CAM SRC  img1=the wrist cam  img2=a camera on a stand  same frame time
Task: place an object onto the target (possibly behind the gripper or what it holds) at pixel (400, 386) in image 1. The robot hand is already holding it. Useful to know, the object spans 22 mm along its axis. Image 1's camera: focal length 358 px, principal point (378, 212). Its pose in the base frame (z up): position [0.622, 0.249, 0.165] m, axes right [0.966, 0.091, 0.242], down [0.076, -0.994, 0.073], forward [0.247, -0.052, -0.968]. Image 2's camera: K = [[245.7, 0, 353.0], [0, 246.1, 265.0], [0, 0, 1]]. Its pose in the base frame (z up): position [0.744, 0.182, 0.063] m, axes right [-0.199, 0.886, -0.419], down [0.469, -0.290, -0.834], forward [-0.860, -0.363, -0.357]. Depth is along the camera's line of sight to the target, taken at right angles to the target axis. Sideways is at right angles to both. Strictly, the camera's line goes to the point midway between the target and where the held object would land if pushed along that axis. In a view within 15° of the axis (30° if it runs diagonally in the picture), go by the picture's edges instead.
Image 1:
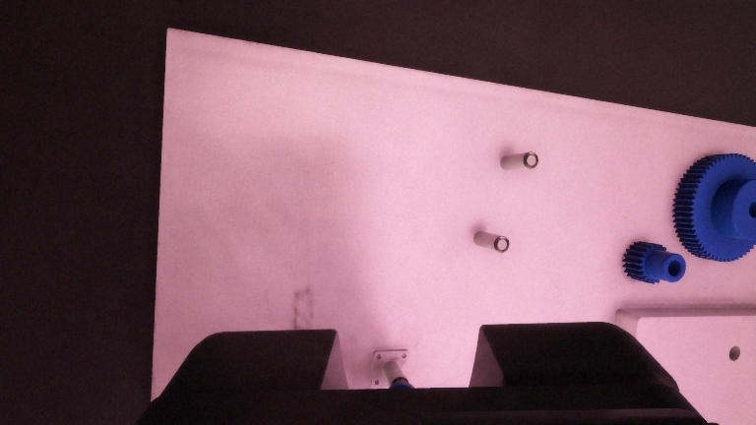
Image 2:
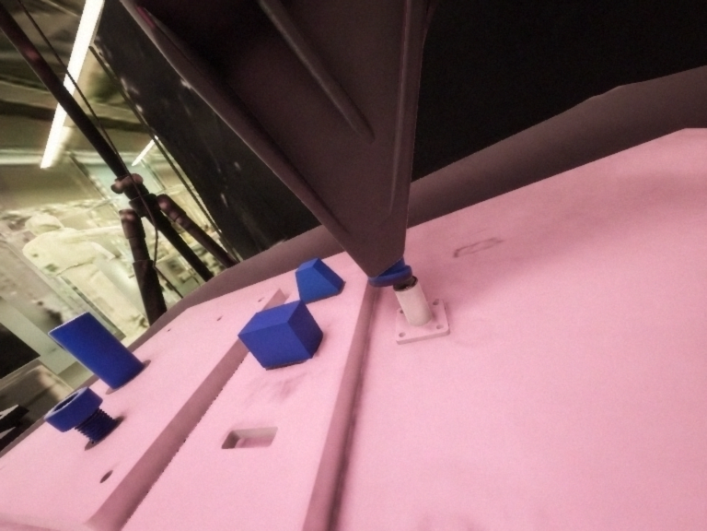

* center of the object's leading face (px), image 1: (401, 398)
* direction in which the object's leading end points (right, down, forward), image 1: [0.04, 0.07, 1.00]
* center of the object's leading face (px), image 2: (390, 280)
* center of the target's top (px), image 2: (404, 282)
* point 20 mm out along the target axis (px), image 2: (381, 227)
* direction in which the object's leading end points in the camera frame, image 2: [0.23, 0.96, 0.14]
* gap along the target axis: 2.2 mm
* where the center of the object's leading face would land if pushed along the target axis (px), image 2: (393, 285)
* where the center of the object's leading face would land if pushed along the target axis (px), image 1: (400, 395)

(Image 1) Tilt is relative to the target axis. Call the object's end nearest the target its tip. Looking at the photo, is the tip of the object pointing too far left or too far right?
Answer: It's pointing too far right.

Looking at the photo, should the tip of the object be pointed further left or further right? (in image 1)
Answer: It should be pointed further left.

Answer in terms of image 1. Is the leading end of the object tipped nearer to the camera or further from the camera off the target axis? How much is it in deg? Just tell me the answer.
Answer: further, 15 deg

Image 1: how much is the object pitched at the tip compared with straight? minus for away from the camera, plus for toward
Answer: -15°

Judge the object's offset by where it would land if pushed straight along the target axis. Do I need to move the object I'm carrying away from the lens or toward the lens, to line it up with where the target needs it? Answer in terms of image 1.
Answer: I need to move it toward the lens.

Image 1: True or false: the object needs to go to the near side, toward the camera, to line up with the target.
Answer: True
